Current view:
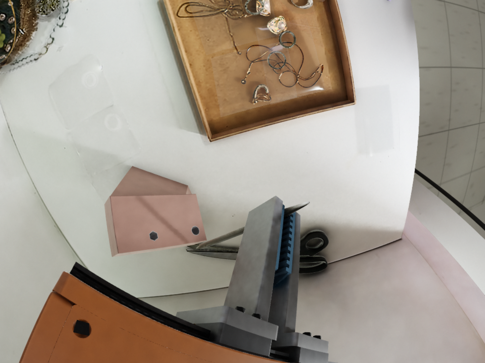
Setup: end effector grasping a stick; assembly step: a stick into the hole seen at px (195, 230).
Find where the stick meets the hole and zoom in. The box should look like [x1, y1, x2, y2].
[150, 190, 250, 290]
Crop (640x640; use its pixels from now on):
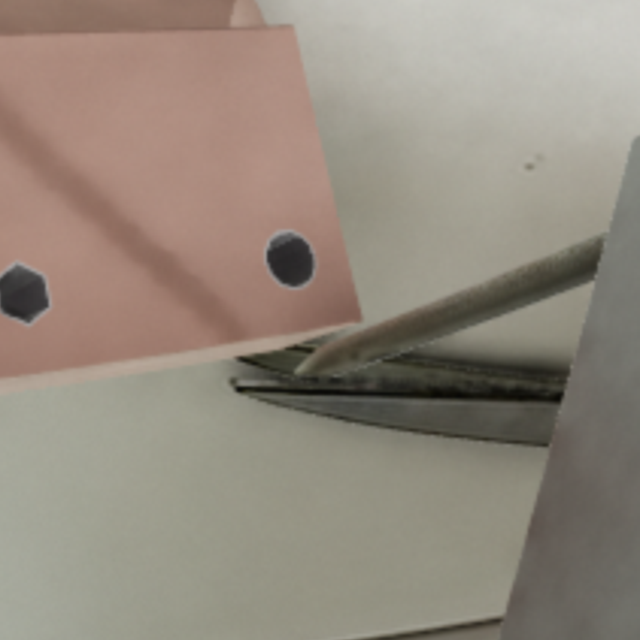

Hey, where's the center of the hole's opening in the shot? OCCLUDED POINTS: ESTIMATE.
[290, 259]

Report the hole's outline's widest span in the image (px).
56 px

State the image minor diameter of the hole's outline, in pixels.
45 px

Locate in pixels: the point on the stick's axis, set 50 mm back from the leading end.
[504, 292]

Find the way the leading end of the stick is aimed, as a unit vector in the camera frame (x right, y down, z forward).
[-0.61, 0.40, 0.68]

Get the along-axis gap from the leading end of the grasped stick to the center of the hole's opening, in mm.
2.5 mm

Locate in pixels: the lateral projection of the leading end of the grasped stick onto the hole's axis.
[299, 255]

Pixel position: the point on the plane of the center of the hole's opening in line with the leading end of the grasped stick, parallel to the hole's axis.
[288, 375]

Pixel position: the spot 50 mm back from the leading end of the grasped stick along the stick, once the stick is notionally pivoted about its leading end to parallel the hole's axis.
[523, 301]

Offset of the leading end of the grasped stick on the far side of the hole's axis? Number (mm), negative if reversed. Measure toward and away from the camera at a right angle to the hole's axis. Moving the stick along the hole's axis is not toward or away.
-7.5

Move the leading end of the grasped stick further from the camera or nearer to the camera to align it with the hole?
Further

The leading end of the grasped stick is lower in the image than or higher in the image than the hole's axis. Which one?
Lower

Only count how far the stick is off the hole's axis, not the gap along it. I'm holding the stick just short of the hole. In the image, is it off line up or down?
down

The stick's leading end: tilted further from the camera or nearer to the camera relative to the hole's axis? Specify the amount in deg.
Further, 3°
